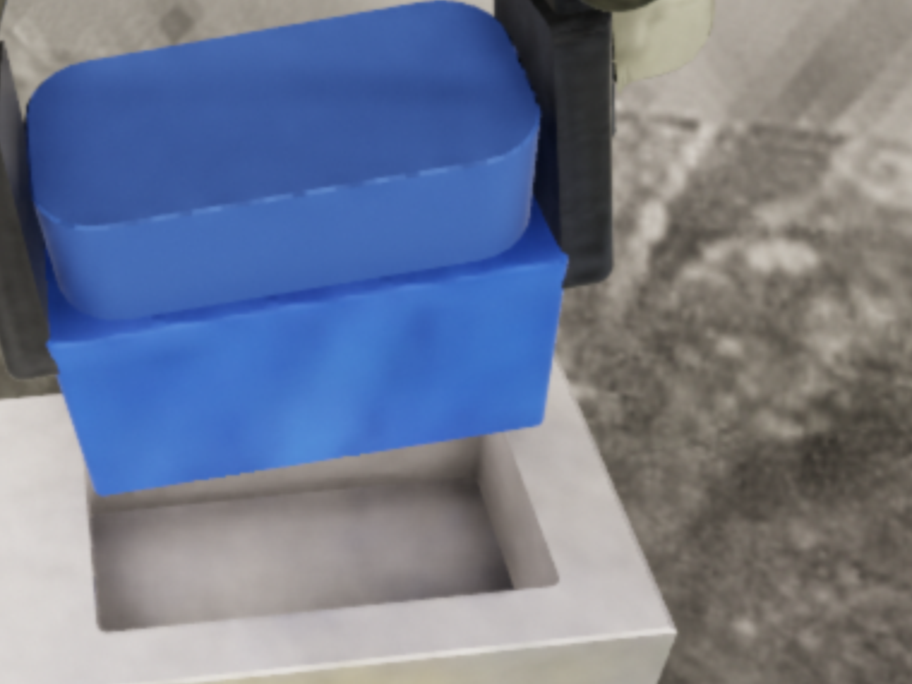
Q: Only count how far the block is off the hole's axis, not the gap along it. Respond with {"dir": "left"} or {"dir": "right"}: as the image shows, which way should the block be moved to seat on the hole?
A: {"dir": "right"}
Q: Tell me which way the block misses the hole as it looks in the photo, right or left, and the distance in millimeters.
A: Left, 2.6 millimeters
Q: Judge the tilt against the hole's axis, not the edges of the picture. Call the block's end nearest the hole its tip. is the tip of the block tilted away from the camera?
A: yes
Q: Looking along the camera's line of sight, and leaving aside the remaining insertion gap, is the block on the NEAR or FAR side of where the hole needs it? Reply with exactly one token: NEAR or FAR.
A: FAR
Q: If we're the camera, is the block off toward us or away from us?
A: away from us
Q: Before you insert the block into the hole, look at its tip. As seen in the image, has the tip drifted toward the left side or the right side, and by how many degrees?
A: The right side, 5 degrees
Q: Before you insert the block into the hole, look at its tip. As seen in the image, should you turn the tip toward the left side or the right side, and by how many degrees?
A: The left side, 5 degrees
